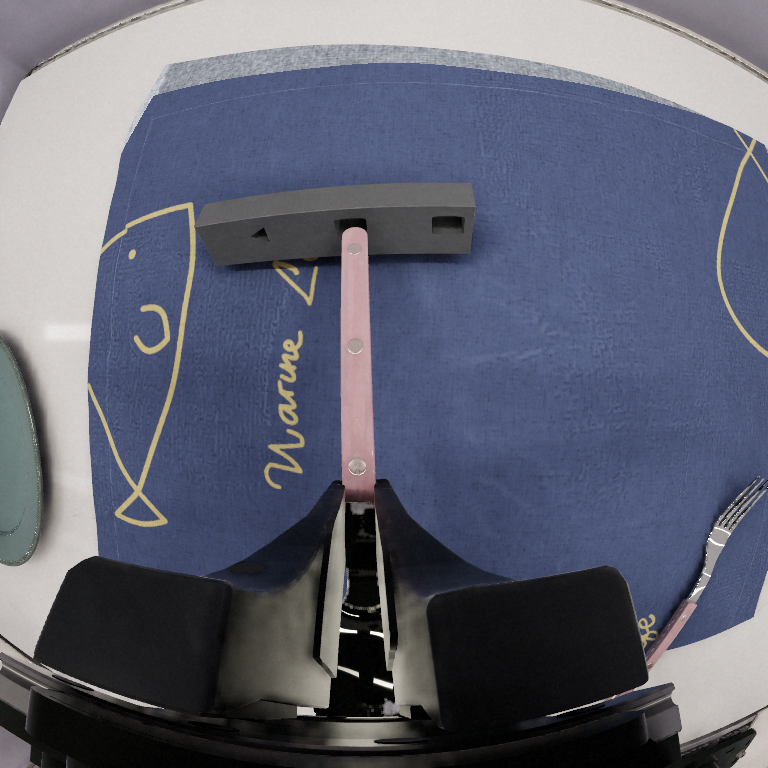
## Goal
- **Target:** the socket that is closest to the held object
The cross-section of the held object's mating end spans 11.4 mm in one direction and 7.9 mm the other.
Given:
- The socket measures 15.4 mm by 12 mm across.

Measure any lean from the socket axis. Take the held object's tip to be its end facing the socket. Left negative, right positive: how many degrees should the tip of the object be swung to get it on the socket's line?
5.6°
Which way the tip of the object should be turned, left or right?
It should be turned to the right.
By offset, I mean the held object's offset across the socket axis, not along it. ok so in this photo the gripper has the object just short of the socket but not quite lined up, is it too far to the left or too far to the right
too far to the right
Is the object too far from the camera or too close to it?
Too close to the camera, by 6 mm.
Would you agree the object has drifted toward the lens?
Yes
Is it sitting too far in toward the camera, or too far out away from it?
Too far in toward the camera
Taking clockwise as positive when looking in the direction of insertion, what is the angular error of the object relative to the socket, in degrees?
5.6°
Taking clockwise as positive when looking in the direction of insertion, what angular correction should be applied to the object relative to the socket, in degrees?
-5.6°
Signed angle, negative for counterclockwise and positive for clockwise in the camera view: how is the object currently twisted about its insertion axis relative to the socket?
5.6°
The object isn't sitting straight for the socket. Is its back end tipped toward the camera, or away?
Away
